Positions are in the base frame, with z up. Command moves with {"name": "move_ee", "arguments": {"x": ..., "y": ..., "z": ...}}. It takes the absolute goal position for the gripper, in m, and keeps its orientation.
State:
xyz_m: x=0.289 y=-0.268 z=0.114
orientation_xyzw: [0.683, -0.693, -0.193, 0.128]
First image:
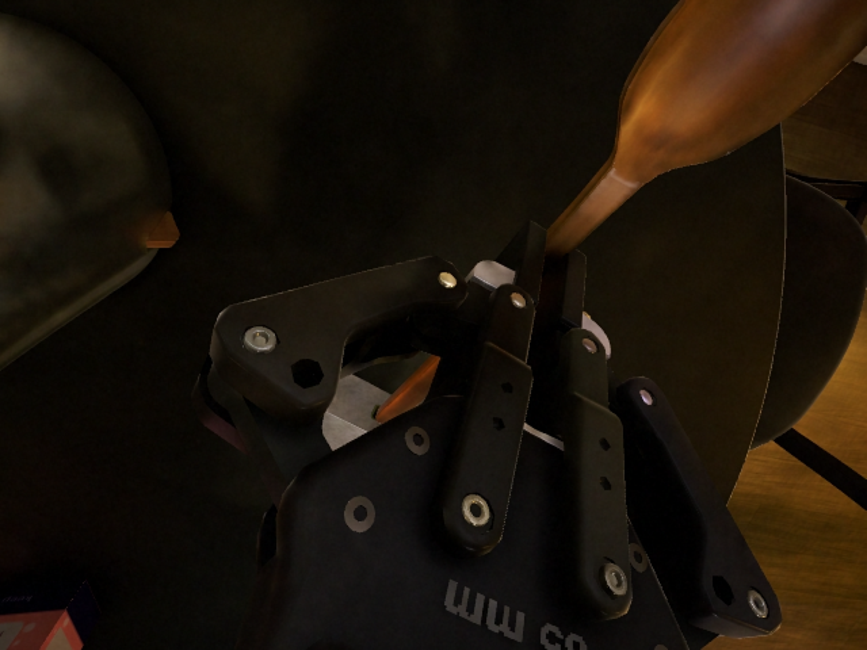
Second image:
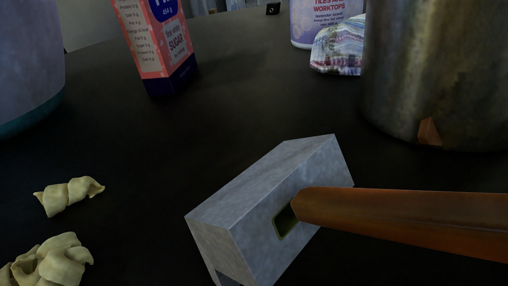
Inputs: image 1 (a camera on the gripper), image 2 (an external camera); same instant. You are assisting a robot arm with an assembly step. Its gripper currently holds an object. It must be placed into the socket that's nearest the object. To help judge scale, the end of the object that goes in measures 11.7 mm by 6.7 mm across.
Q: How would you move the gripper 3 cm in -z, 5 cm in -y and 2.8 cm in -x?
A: {"name": "move_ee", "arguments": {"x": 0.261, "y": -0.318, "z": 0.084}}
